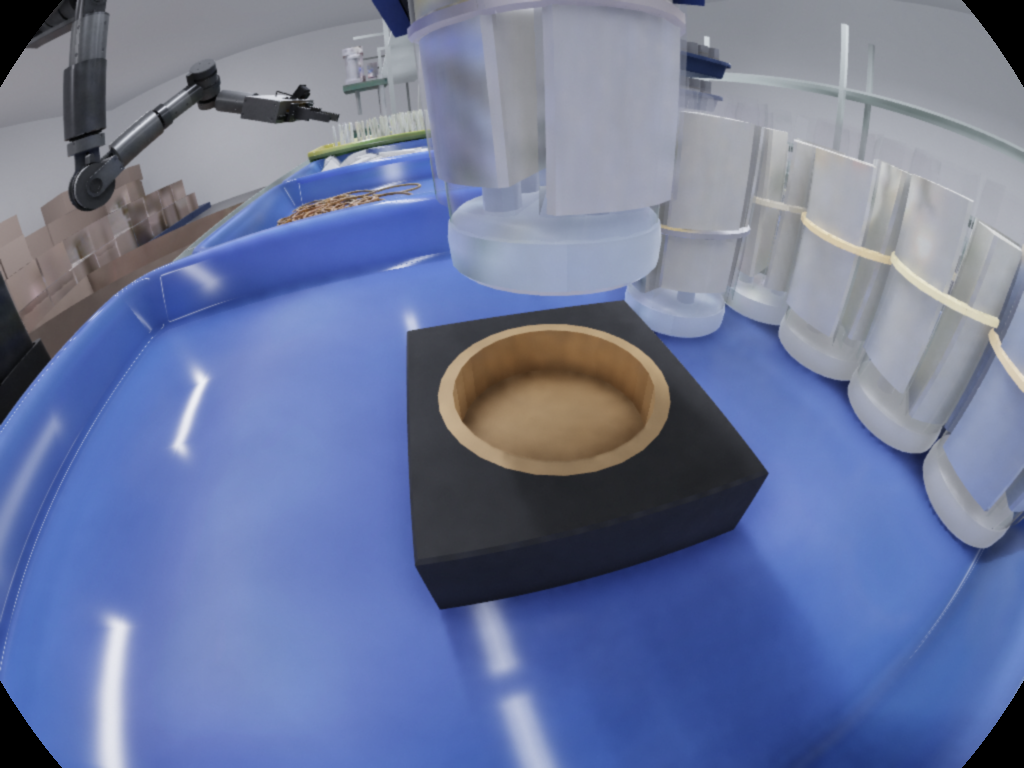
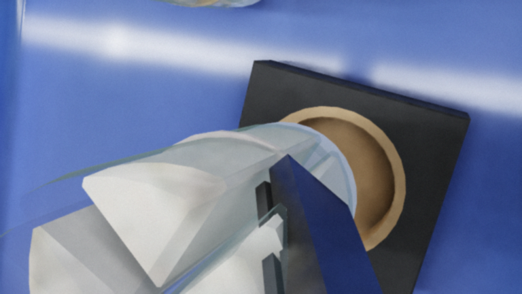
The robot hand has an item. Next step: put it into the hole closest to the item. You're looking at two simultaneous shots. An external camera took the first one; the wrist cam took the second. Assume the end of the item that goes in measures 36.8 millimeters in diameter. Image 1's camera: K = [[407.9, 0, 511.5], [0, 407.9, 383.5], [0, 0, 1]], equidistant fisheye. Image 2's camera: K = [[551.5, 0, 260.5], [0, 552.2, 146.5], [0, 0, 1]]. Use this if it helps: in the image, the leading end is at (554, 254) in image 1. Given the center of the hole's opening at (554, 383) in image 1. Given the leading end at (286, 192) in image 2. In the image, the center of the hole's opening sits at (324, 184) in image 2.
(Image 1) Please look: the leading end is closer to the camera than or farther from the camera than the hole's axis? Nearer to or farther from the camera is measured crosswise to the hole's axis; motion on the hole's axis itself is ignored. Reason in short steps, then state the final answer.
Image 1: leading end at (554, 254), hole at (554, 383)
Image 2: leading end at (286, 192), hole at (324, 184)
Let g be the gap along the axis, d the offset away from image 1's camera, and s the offset to the right in image 1
s ≈ -0.2 mm
In image 1 it looks 22.8 mm out along the axis: 0.78 g + 0.63 d = 22.8
In image 2 it looks -6.1 mm across the axis (right is positive): -0.99 d - 0.12 s = -6.1
Solving: g = 24.2 mm, d = 6.2 mm
So: Farther

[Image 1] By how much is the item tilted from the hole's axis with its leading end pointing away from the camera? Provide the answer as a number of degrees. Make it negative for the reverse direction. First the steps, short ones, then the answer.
If it were straight, the item would be seen about 69° from end-on
It's seen about 70° from end-on
Its back end leans 70 - 69 = 1° farther from the camera, so its leading end points closer to the camera
So: -1
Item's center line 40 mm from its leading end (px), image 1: (547, 26)
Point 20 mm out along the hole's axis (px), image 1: (555, 291)
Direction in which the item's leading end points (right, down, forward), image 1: [0.06, 0.79, 0.62]
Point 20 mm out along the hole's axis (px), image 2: (310, 201)
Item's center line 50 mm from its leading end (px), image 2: (205, 261)
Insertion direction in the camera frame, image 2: [0.30, -0.15, 0.94]
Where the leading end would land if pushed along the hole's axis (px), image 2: (307, 173)
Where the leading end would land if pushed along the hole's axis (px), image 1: (553, 364)

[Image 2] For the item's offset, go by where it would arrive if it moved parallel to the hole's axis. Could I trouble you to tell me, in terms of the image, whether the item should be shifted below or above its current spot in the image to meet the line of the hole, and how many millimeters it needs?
Below, 3.1 mm

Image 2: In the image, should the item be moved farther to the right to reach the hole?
Yes

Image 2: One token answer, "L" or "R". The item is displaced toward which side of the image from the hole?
L
